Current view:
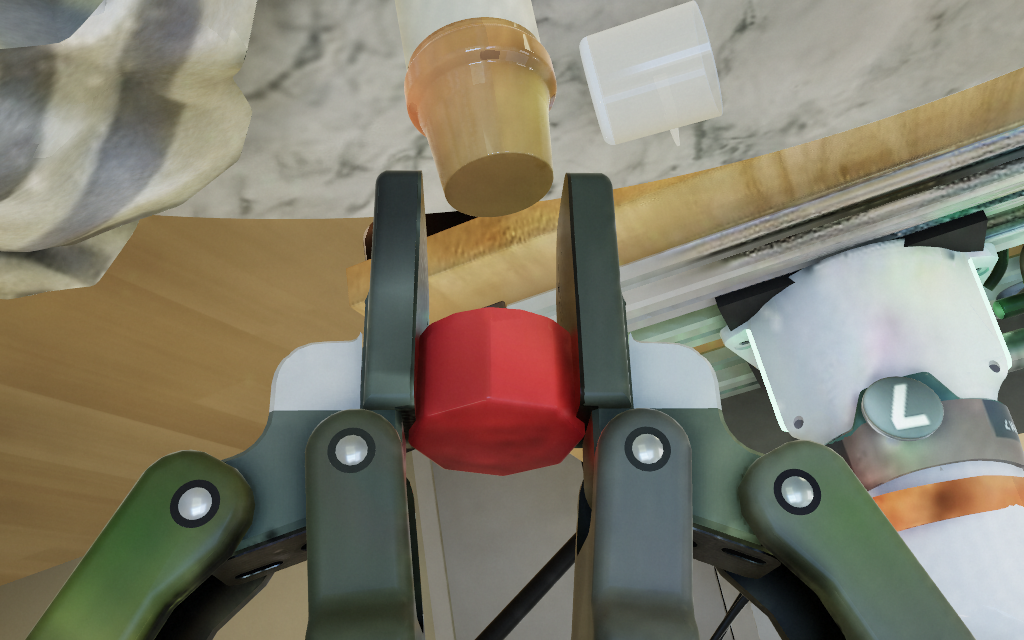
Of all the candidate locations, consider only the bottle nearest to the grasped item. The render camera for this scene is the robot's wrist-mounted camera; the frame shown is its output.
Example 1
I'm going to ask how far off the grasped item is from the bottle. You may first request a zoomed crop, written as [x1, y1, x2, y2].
[280, 100, 740, 560]
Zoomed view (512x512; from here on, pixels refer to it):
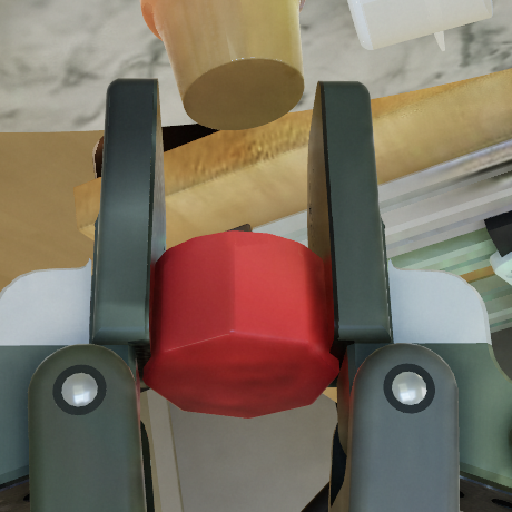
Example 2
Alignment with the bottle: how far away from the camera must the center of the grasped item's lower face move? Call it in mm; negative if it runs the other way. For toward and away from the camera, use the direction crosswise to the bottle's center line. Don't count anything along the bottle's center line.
2
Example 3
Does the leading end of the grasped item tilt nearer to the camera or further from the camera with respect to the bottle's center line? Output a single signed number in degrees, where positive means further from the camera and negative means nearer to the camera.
8.4
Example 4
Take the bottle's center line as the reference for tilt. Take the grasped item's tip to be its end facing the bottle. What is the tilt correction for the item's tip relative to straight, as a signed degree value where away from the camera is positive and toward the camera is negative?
-8.4°
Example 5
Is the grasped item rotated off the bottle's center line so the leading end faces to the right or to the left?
right
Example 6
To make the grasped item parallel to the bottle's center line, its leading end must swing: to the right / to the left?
left
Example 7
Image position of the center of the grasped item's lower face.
(239, 280)
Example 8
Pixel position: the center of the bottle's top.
(244, 96)
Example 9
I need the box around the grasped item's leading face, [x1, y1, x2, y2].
[150, 230, 327, 324]
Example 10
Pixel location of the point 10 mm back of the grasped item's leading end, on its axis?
(240, 347)
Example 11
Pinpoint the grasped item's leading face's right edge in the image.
(329, 274)
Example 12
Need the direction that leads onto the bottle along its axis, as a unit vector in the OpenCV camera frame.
[-0.17, -0.88, 0.44]
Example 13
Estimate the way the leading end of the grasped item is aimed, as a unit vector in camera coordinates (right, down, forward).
[-0.02, -0.83, 0.56]
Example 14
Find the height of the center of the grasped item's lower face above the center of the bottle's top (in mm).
30
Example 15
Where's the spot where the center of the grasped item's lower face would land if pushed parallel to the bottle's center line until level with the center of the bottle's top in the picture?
(206, 95)
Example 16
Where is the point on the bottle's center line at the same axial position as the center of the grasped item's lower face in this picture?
(280, 279)
